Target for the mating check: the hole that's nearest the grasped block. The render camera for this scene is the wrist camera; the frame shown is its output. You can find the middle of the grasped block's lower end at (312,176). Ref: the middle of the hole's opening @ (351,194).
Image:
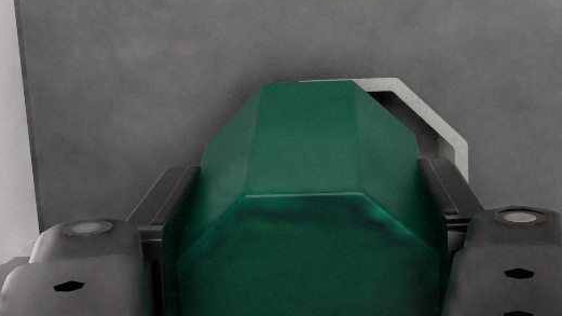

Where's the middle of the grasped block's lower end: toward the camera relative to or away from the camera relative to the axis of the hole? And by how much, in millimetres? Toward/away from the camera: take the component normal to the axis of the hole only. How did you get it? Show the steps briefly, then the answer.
Leading end at (312,176), hole at (351,194)
Gap along the axis ≈ 5.0 mm
Pushed straight in, it lands at (313,168)
Its miss has a component of 27.6 px toward the camera
Scale that way ≈ 5.15 px/mm
Offset = 27.6 / 5.15 = 5.4 mm
=> 5.4 mm toward
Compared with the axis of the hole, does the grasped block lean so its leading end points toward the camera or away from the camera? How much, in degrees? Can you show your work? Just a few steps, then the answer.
If it were straight, the grasped block would be seen about 17° from end-on
It's seen about 28° from end-on
Its tail end leans 28 - 17 = 11° away from the camera, so its leading end points toward the camera
=> 11 degrees toward
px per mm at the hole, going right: 5.3
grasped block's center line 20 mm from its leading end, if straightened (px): (311,213)
